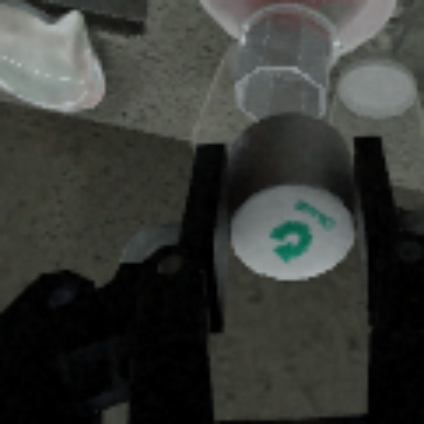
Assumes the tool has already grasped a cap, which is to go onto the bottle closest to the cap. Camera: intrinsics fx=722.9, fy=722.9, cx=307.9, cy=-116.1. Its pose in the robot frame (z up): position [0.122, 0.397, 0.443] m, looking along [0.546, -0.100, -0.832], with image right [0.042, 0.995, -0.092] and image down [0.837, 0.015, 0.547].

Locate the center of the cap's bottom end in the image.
(289, 163)

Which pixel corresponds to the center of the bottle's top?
(280, 98)

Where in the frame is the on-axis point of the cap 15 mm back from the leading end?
(290, 207)

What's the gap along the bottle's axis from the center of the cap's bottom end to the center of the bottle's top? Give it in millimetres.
22 mm

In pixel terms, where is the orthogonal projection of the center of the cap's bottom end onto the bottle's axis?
(270, 163)

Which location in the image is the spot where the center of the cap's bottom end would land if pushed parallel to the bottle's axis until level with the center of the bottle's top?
(298, 98)

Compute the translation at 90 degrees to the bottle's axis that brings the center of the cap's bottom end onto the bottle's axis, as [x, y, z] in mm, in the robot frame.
[0.4, -5.2, 0.0]

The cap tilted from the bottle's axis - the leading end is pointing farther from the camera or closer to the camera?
Farther

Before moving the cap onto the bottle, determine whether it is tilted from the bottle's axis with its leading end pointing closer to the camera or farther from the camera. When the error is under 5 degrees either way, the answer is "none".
Farther

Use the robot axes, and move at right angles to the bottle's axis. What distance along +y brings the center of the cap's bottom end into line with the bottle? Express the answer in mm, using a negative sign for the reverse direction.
-5

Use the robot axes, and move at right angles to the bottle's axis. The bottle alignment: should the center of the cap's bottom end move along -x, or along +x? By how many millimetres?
0 mm

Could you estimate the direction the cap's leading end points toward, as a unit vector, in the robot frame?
[0.23, -0.13, -0.96]

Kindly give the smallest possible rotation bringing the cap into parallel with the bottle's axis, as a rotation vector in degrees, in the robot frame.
[8, 13, 0]
